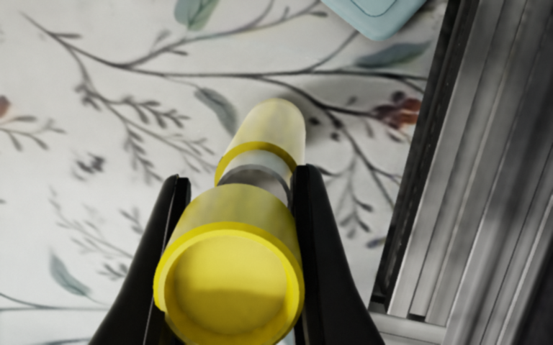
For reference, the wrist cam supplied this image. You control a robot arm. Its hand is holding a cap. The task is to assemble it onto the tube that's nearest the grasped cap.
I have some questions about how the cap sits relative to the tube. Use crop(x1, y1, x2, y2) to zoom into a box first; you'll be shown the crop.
crop(140, 130, 350, 340)
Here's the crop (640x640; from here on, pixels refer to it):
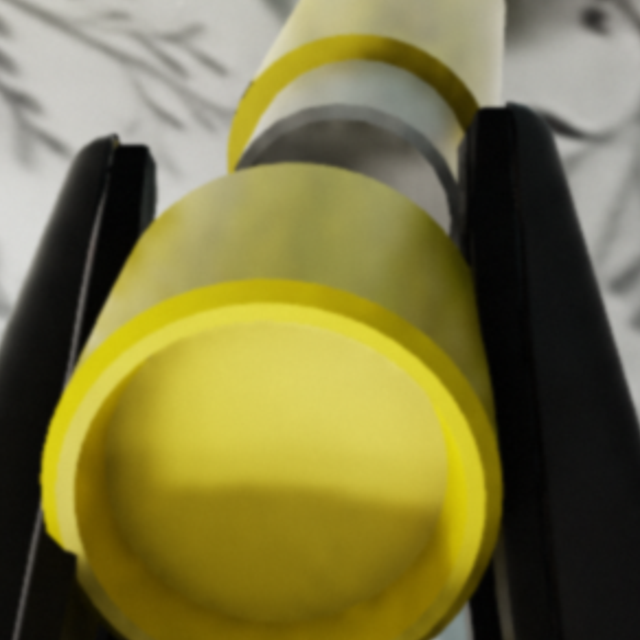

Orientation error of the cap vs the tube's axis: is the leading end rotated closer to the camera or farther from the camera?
farther

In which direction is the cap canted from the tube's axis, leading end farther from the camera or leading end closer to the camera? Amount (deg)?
2 degrees farther

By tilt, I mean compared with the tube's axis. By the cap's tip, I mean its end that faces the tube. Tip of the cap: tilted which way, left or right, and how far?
3° to the left

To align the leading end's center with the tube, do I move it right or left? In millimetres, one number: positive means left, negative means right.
-0.5
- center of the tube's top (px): (342, 222)
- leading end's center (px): (297, 343)
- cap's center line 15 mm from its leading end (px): (280, 443)
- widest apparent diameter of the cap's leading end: 379 px
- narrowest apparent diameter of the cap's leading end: 349 px
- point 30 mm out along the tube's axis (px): (293, 379)
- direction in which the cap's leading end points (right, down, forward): [0.00, -0.27, 0.96]
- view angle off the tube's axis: 21 degrees
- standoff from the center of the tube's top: 24.4 mm
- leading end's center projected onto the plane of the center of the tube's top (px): (336, 222)
